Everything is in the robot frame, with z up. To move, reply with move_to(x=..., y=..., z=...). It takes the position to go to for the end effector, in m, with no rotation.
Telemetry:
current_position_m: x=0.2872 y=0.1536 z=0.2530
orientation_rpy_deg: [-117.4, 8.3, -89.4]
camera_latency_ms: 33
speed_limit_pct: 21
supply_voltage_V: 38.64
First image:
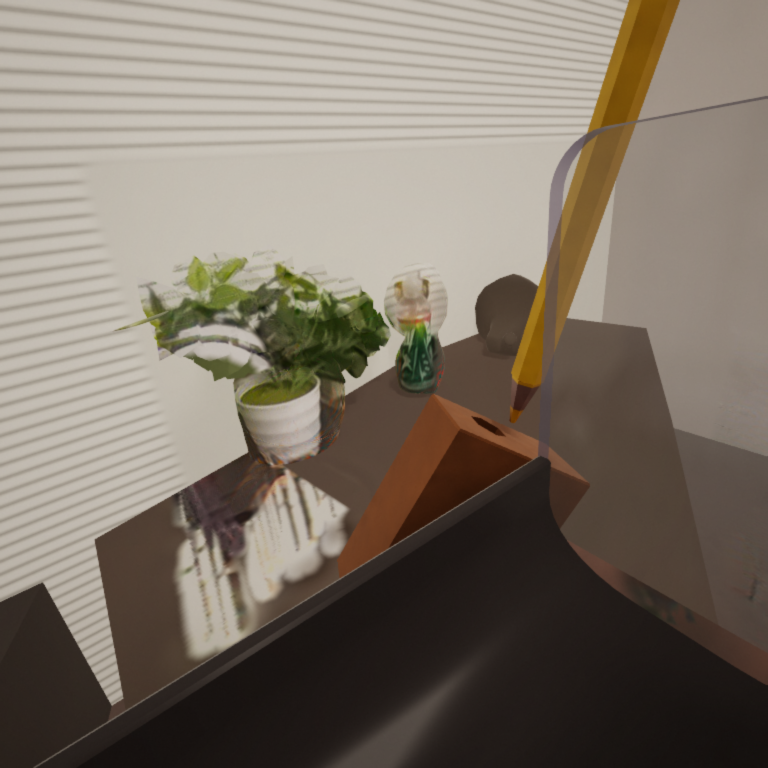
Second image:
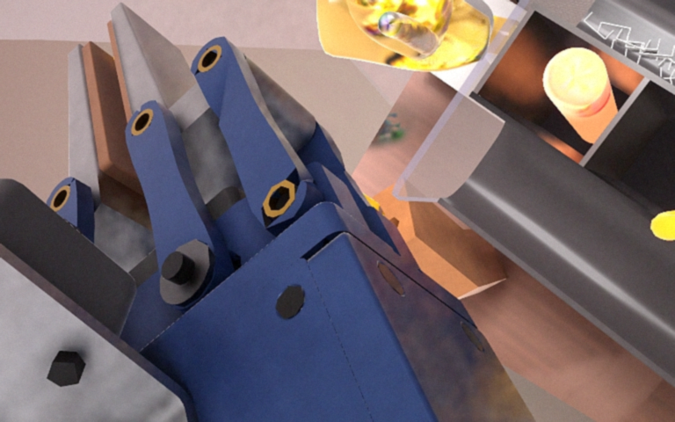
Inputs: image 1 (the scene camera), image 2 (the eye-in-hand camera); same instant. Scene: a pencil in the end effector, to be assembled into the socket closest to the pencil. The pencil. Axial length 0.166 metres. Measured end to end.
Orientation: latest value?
[-117.4, 8.3, -89.4]

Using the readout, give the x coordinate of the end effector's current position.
0.2872

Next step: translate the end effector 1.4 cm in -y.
move_to(x=0.2872, y=0.1396, z=0.2530)
